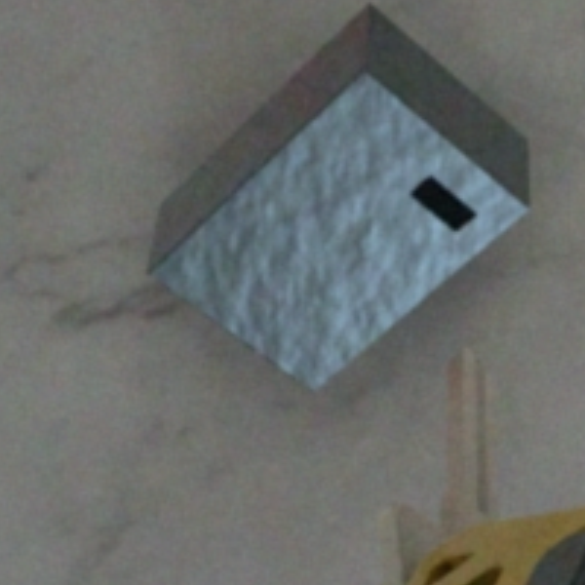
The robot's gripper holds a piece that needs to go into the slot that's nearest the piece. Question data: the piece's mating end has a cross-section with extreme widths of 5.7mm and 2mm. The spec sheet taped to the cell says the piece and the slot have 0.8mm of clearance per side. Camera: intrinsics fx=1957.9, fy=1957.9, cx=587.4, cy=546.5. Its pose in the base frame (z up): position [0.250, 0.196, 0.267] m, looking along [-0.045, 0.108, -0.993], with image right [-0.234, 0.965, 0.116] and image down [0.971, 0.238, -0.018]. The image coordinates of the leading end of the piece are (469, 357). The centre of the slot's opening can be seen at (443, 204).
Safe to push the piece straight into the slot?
Not yet. Twist the piece 9° anticlockwise, as seen from its tail end. Shift the piece 2.9 mm to the left and 2.6 mm away from the viewer. Then guide it straight in.
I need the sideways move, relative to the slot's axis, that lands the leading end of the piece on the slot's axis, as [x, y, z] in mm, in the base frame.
[2.4, -2.4, -1.9]
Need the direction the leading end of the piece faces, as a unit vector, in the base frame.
[-0.68, -0.13, -0.72]
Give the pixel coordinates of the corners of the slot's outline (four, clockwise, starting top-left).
(407, 194), (430, 174), (478, 214), (456, 233)
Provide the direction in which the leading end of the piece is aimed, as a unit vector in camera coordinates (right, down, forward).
[-0.06, -0.68, 0.74]
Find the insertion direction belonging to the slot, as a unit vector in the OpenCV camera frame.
[-0.04, -0.69, 0.73]
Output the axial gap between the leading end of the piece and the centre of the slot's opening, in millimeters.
30.5 mm
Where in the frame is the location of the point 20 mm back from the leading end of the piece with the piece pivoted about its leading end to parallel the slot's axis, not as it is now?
(468, 494)
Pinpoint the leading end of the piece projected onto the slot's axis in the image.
(439, 377)
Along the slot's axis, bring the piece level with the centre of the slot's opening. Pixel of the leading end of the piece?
(470, 184)
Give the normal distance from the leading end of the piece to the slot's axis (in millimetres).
3.9 mm
